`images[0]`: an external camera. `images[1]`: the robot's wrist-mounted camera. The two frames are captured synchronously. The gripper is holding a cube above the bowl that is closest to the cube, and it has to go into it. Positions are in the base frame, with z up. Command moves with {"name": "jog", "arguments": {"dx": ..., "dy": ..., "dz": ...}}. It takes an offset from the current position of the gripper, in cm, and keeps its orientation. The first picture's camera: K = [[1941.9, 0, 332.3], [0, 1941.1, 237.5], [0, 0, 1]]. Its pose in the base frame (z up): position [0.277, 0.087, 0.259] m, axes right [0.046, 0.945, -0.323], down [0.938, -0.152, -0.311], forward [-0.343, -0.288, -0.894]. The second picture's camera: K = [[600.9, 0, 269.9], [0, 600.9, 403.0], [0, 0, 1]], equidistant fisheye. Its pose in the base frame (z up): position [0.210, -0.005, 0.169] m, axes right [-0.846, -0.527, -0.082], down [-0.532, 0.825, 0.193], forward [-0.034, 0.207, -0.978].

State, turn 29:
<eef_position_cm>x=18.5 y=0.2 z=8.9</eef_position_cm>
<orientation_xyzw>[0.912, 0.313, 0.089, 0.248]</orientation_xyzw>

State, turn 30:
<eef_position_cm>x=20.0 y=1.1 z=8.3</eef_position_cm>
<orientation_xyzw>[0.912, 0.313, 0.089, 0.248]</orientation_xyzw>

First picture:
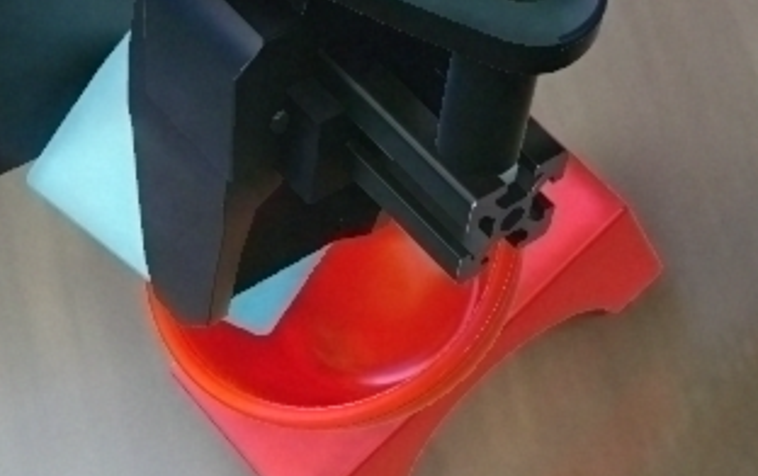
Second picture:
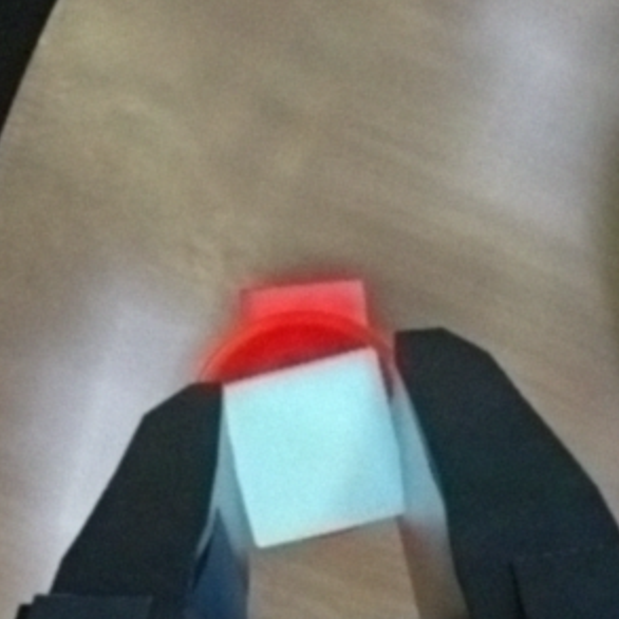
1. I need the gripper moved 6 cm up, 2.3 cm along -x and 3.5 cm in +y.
{"name": "jog", "arguments": {"dx": -2.3, "dy": 3.5, "dz": 6.0}}
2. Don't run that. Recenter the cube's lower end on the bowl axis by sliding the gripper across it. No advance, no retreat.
{"name": "jog", "arguments": {"dx": 0.0, "dy": 0.4, "dz": 0.0}}
